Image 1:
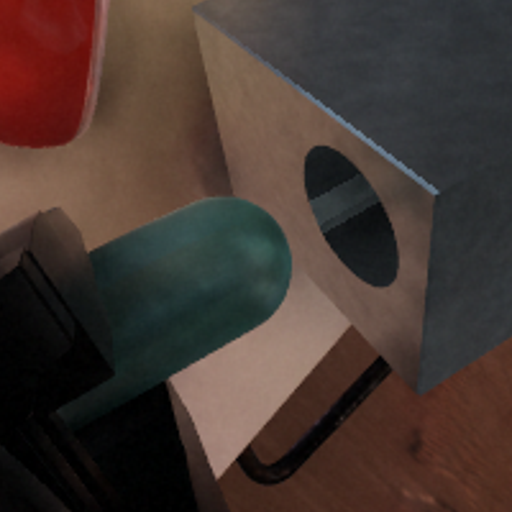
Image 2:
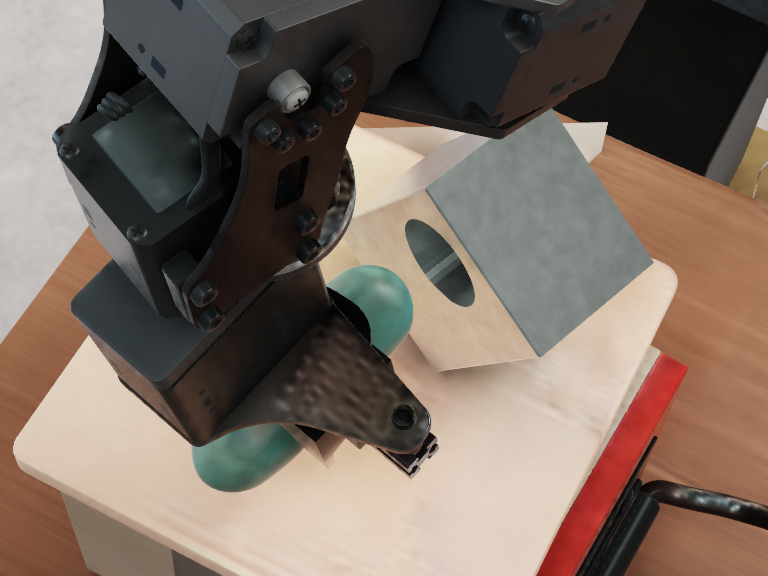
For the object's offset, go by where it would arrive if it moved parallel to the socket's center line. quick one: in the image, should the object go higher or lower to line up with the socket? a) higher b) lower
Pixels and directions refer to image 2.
b
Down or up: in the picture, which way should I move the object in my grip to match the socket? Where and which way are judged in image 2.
down
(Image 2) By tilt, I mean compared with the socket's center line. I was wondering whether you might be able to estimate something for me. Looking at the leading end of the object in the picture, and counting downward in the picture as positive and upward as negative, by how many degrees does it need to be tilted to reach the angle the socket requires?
+7.9°
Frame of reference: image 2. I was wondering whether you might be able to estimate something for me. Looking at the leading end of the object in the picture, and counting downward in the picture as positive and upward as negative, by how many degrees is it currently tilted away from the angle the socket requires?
-7.9°
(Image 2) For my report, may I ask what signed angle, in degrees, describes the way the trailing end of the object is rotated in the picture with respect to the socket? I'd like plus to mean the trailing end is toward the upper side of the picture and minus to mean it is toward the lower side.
-7.9°
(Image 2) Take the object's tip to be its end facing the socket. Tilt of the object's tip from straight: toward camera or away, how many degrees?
Toward, 9.8°
